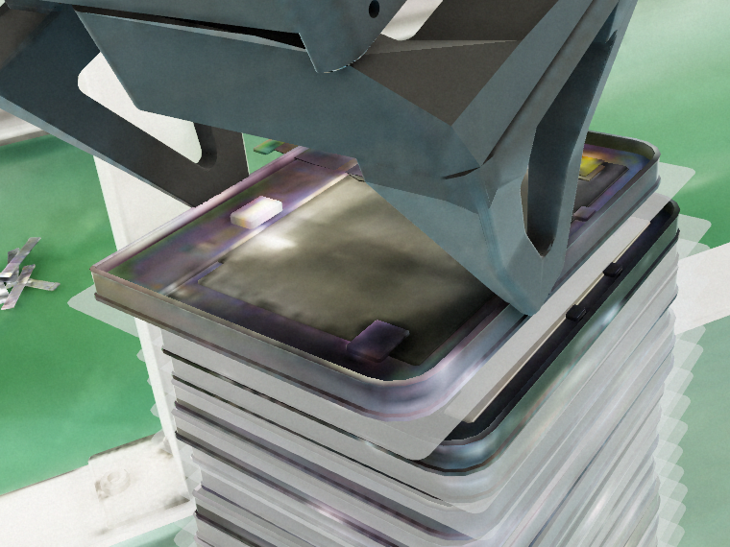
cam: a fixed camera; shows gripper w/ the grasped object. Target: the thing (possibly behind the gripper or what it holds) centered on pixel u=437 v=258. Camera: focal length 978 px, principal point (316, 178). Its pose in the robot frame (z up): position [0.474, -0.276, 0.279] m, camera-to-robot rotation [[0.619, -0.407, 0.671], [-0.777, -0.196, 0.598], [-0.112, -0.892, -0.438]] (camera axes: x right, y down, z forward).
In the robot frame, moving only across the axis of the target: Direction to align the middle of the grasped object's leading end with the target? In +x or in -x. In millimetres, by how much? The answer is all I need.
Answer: 15 mm +x

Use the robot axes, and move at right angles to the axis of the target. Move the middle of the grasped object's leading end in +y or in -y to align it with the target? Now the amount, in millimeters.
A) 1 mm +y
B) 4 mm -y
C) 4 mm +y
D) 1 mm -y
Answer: D

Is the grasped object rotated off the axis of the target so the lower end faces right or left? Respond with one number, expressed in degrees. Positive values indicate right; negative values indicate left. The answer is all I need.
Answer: 0

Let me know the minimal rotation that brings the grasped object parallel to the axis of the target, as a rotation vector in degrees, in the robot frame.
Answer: [0, -1, 0]

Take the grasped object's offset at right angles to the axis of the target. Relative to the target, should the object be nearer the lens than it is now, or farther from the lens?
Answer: Farther

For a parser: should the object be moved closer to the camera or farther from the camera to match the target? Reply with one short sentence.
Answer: It should be moved farther from the camera.

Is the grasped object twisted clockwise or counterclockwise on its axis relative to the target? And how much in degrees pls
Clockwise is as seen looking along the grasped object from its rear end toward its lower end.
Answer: 1° clockwise

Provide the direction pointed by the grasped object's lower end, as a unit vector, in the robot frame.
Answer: [-0.01, 0.00, -1.00]

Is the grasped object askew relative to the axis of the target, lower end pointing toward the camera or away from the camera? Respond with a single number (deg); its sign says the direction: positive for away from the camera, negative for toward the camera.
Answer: -1

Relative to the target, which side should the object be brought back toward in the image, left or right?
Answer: Right

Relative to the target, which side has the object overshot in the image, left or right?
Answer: Left

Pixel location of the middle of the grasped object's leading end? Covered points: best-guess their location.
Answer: (397, 233)

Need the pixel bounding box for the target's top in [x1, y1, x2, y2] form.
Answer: [152, 141, 693, 459]

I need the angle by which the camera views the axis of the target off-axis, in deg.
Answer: 59

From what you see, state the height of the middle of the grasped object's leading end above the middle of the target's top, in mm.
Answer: 15

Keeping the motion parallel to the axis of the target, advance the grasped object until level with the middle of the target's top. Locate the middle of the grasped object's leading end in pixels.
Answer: (402, 283)
